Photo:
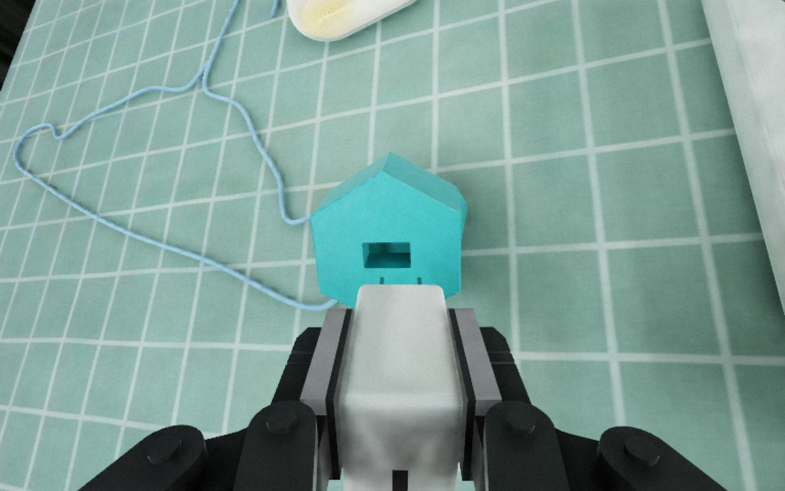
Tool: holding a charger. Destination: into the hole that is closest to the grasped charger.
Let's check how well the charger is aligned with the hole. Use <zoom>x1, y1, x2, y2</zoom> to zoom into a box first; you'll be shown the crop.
<zoom>290, 170, 500, 380</zoom>
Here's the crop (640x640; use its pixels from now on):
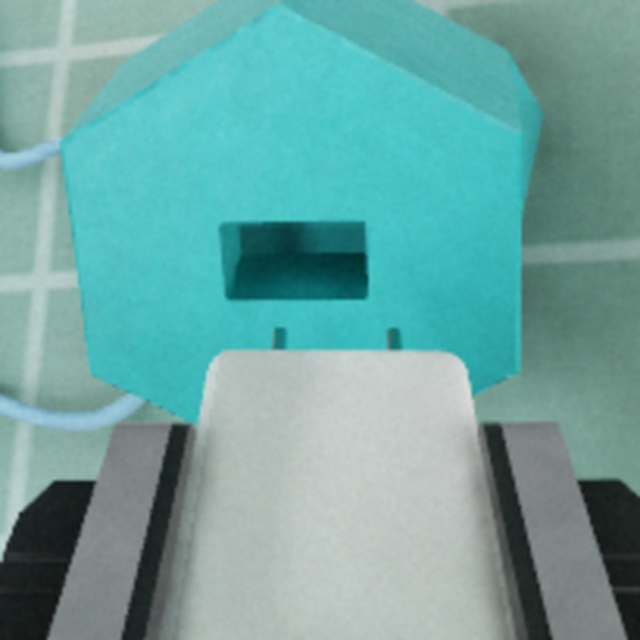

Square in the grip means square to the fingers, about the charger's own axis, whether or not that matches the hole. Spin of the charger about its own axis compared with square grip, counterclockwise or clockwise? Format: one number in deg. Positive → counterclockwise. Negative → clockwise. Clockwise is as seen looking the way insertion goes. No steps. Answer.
-1

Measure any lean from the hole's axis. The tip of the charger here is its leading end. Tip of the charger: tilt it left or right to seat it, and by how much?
Right by 4°

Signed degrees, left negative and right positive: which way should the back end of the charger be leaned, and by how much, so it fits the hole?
-4°

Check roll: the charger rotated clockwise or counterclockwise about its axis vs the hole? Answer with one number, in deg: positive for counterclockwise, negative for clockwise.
-3
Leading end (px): x=336, y=351
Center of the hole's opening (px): x=294, y=261
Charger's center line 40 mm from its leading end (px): x=336, y=574
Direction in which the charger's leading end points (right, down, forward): [0.02, -0.39, 0.92]
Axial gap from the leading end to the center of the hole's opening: 23.9 mm
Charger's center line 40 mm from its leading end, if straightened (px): x=304, y=572
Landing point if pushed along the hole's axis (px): x=349, y=264
